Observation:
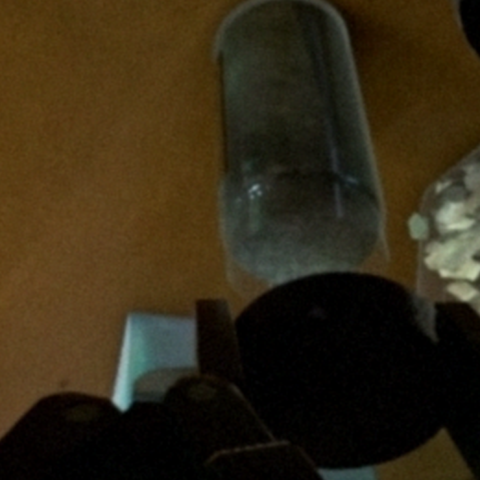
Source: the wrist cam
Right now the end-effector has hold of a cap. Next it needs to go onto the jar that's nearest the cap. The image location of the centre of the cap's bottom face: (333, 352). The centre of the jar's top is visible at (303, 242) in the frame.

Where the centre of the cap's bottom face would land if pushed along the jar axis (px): (312, 205)

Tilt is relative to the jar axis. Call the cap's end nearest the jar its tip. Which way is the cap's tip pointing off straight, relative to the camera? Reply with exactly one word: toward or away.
away

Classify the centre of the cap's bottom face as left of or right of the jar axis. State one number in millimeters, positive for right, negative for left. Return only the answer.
3
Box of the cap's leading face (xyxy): [224, 270, 444, 423]
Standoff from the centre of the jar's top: 41 mm
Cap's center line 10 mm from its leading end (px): (338, 389)

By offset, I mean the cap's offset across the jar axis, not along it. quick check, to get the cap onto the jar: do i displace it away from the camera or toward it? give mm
away from the camera, 14 mm

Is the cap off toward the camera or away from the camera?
toward the camera
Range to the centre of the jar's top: 20.7 cm
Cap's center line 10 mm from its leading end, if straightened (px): (339, 396)
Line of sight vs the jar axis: 51°
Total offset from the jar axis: 14 mm
